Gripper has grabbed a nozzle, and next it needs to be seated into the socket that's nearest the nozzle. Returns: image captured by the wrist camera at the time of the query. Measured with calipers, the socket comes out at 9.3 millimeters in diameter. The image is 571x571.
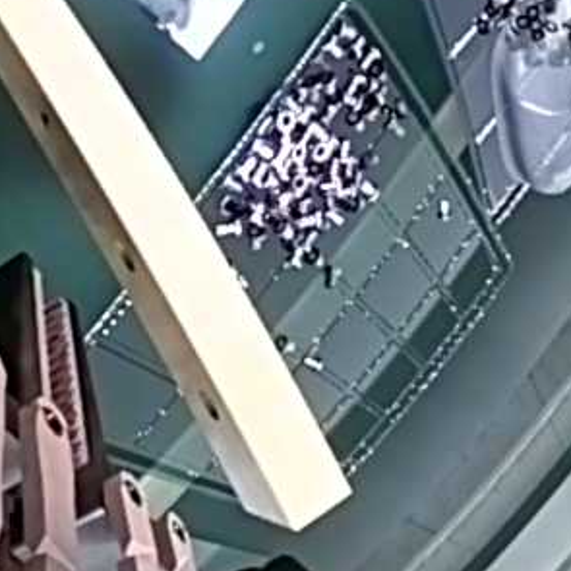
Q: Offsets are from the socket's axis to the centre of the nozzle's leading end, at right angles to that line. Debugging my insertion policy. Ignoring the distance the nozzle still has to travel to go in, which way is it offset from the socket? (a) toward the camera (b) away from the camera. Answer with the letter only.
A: b

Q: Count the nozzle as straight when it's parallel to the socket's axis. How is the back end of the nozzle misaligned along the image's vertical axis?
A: Tilted up
